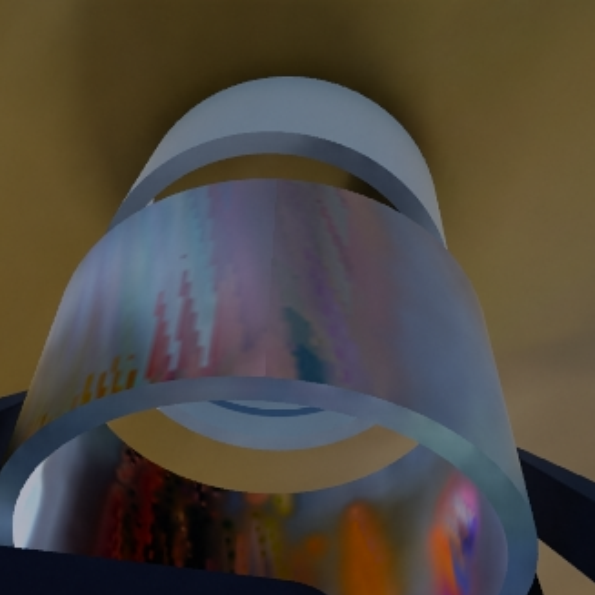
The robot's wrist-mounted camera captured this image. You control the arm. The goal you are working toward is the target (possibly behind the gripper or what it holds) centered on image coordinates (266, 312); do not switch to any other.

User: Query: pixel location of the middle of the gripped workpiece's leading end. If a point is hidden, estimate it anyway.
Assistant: [263, 373]
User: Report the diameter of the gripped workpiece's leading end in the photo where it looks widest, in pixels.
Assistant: 431 px
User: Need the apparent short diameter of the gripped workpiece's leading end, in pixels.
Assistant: 324 px
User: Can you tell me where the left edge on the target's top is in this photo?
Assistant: [94, 283]
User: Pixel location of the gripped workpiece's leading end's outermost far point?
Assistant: [237, 501]
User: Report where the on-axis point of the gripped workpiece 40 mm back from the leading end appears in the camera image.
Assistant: [252, 536]
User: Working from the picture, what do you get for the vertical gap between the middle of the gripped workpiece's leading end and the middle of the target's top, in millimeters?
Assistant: 35 mm
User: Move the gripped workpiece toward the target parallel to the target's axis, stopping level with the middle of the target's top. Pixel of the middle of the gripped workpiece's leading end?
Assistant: [277, 290]
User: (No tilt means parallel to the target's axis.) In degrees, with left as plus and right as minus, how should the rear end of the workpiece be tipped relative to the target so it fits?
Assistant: +4°
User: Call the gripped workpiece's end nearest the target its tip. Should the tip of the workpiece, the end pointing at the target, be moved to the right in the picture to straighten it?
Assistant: Yes
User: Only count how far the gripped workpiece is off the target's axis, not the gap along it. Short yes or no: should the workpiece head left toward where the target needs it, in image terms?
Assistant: Yes
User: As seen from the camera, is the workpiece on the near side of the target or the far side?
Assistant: near
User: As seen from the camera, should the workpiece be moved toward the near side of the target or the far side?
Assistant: far
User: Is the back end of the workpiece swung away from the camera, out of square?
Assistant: Yes
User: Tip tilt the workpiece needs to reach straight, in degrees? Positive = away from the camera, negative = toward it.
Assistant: +8°
